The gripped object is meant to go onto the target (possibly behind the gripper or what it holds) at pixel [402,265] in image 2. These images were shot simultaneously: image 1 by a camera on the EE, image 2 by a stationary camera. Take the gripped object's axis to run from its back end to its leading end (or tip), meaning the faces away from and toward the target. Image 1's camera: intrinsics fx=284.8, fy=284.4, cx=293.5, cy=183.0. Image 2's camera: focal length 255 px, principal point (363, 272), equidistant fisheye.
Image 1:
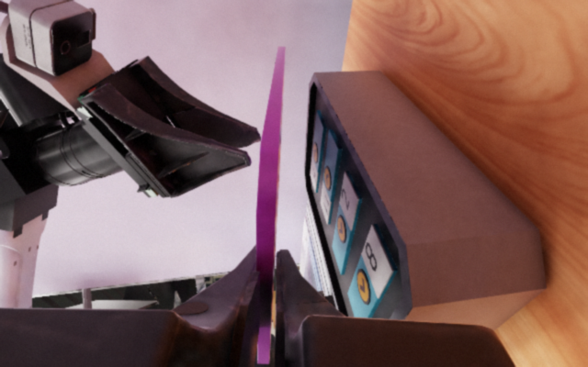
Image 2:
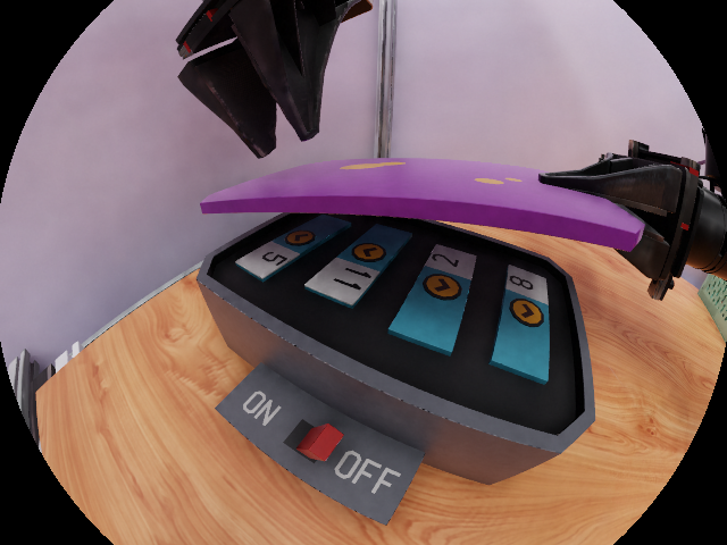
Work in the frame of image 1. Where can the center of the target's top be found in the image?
(330, 204)
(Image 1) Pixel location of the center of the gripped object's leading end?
(279, 172)
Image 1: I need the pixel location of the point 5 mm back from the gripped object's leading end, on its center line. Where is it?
(271, 172)
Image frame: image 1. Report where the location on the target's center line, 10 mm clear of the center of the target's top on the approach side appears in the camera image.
(317, 205)
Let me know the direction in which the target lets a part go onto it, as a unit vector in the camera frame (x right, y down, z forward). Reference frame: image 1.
[0.99, -0.08, 0.13]
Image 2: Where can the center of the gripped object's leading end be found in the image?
(408, 179)
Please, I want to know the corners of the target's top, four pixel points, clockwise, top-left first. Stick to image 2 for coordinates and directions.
(182, 269), (321, 193), (568, 264), (595, 461)
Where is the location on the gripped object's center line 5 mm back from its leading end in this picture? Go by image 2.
(407, 169)
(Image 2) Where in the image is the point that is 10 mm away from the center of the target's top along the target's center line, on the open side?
(405, 248)
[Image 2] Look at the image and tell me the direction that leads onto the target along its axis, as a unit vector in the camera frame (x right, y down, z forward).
[-0.03, 0.81, 0.59]
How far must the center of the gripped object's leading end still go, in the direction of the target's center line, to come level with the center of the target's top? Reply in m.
0.0362 m
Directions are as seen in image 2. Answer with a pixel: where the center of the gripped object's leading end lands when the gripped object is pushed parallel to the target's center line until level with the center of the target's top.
(401, 239)
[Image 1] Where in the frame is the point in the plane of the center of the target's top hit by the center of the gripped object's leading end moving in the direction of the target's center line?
(330, 168)
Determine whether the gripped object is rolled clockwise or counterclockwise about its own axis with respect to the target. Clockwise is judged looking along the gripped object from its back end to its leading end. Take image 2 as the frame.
counterclockwise
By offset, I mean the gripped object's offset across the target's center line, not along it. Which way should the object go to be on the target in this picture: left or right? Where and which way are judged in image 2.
right
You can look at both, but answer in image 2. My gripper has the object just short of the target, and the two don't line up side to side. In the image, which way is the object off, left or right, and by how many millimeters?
Left, 2.4 mm
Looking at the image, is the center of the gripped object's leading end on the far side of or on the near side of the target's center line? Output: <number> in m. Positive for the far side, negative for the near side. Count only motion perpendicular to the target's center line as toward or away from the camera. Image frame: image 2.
0.0271
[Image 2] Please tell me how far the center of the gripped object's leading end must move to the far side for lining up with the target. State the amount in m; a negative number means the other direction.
-0.0271
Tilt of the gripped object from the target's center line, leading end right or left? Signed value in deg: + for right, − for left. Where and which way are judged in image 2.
7
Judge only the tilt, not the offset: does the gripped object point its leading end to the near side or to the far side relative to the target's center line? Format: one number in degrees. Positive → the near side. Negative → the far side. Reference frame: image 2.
5
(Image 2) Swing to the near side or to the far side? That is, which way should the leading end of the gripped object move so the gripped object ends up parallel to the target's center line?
far side
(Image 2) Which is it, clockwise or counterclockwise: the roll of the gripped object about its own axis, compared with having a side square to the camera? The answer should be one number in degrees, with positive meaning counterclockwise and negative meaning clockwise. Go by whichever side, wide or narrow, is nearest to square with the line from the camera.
-14
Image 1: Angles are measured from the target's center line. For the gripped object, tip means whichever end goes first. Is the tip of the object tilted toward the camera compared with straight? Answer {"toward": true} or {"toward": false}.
{"toward": true}
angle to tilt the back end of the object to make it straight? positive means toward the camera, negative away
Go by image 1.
+4°
